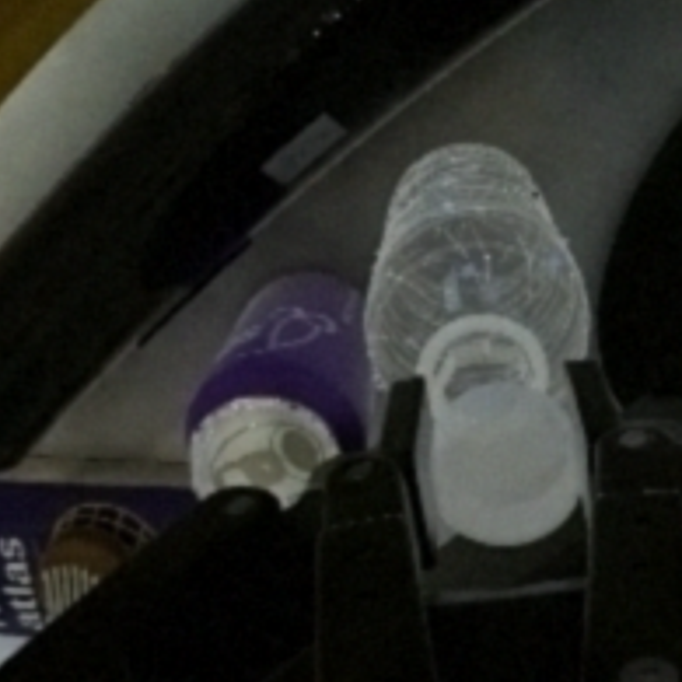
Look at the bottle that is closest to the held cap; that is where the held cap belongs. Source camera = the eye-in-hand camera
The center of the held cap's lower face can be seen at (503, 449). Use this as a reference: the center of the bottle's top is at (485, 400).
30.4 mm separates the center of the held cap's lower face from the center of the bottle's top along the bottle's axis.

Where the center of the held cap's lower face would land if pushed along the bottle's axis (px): (495, 385)
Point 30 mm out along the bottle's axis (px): (493, 465)

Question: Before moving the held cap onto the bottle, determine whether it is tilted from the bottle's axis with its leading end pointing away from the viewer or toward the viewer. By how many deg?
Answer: 2° away

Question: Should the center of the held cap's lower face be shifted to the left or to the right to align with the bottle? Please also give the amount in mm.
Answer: 3 mm left

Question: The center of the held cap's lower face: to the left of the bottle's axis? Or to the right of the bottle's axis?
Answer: Right
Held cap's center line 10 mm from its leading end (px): (505, 473)
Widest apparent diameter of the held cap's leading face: 148 px
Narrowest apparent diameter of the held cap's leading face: 132 px

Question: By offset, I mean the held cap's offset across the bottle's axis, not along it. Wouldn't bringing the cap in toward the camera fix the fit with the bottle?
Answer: No

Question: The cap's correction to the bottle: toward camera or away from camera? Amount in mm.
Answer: Away from camera, 3 mm.
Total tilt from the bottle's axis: 3°
